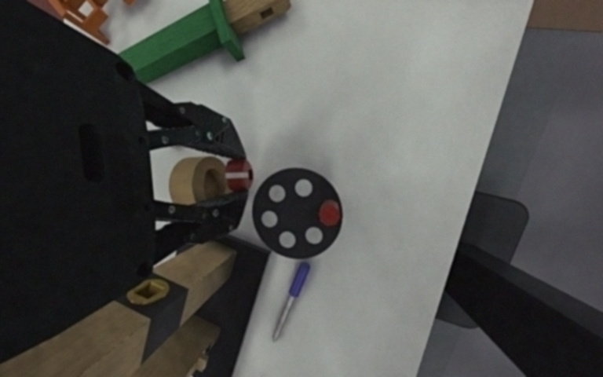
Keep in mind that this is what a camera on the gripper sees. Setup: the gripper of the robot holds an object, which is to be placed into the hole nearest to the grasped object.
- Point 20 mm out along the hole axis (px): (232,185)

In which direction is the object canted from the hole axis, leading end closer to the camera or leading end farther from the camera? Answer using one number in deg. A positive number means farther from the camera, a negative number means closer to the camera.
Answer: -7

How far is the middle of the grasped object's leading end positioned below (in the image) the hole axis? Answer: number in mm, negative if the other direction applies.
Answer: -10.7

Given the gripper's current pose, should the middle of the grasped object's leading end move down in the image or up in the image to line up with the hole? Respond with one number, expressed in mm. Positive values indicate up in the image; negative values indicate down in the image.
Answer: -10.7
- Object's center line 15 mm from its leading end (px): (245,175)
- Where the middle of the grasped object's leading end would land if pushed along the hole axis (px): (214,176)
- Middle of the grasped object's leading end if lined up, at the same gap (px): (232,185)
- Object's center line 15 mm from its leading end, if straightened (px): (244,175)
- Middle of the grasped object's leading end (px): (231,175)
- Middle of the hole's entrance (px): (215,186)
